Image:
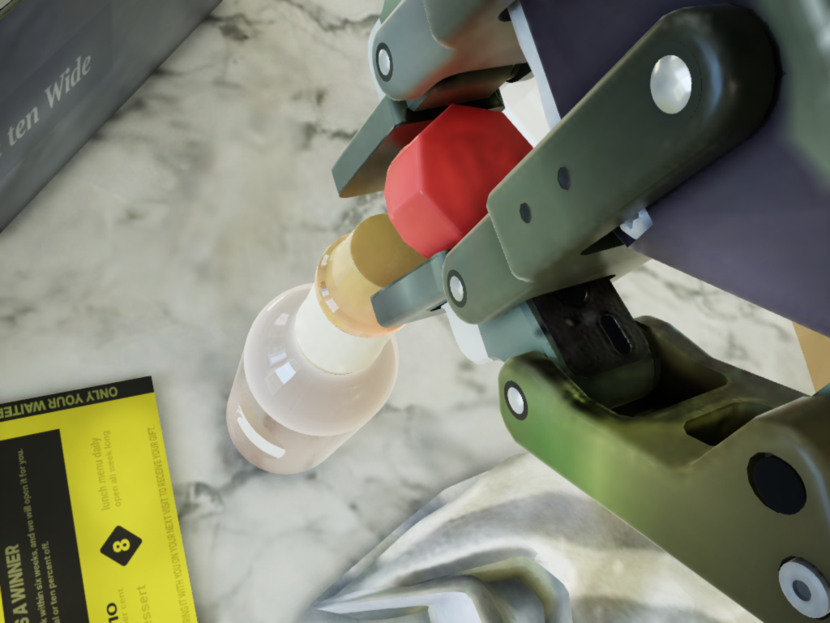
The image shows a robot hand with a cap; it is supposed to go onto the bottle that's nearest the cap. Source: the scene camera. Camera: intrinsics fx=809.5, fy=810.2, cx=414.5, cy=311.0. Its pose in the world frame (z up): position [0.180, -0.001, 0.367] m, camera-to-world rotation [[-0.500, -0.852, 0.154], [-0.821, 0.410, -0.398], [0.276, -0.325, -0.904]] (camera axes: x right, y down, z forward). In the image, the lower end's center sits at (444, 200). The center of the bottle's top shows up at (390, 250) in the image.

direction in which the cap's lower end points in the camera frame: [-0.40, 0.20, 0.90]
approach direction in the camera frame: [-0.28, 0.33, 0.90]
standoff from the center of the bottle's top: 33.5 mm
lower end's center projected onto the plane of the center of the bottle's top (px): (397, 269)
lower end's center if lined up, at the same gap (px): (437, 177)

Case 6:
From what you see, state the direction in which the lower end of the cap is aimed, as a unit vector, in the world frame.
[0.17, 0.05, -0.99]

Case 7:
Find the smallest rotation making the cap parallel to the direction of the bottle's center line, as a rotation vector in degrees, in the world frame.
[-3, 10, 0]

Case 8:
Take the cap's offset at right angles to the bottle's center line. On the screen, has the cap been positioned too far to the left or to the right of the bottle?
It has been positioned too far to the right.

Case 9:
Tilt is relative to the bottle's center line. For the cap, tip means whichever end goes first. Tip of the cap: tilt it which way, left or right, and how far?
7° to the right

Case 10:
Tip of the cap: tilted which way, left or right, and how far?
7° to the left

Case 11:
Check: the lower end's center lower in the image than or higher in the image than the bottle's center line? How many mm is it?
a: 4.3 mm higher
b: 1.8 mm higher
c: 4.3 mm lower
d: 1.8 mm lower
c

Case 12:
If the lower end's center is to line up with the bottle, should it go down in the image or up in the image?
up

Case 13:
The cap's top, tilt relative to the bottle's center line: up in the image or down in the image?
down

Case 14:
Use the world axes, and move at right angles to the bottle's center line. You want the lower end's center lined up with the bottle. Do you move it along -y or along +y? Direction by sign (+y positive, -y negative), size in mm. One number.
-1.0
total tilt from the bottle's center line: 10°
